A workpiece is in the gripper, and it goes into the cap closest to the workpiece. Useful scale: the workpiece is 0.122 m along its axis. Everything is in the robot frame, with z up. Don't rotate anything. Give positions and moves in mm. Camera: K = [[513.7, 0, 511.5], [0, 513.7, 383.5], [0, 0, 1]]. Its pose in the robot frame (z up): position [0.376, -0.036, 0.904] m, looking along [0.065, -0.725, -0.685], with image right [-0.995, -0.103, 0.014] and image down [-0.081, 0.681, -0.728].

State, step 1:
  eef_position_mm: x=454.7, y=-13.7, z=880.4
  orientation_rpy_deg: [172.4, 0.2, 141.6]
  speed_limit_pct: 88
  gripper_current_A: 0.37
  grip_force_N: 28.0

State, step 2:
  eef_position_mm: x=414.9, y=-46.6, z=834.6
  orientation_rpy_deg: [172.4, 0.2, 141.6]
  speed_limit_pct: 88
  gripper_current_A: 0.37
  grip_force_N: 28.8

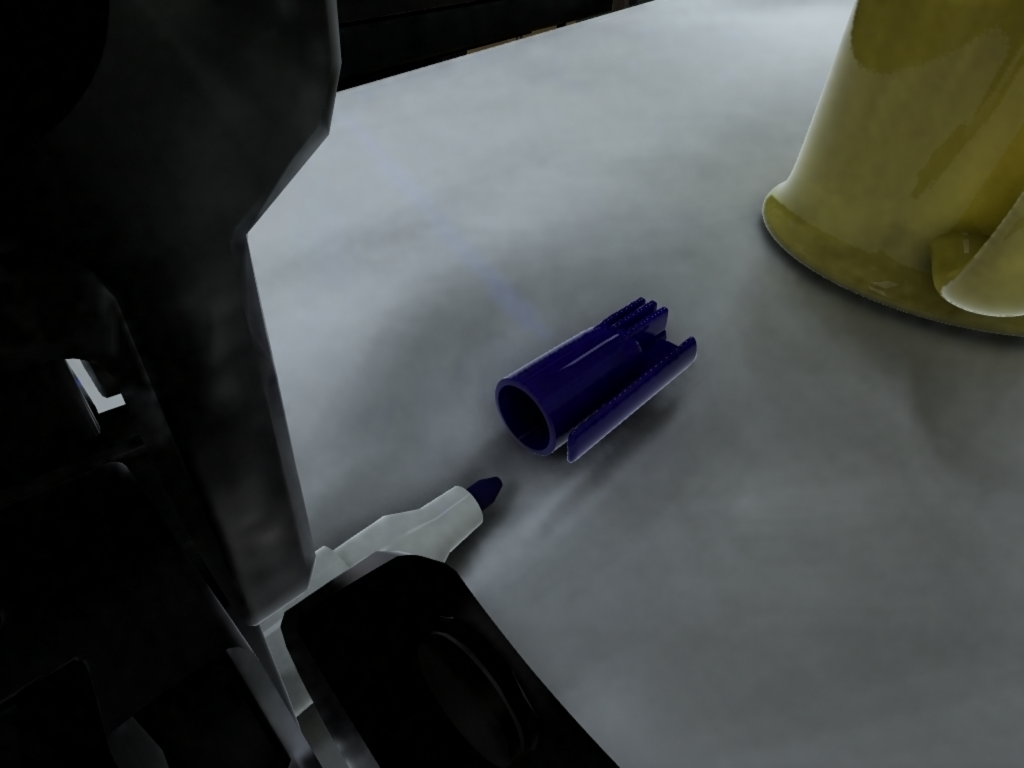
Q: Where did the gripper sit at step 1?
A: x=454.7, y=-13.7, z=880.4
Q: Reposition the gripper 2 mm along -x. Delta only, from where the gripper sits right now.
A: x=-2.0, y=0.0, z=0.0
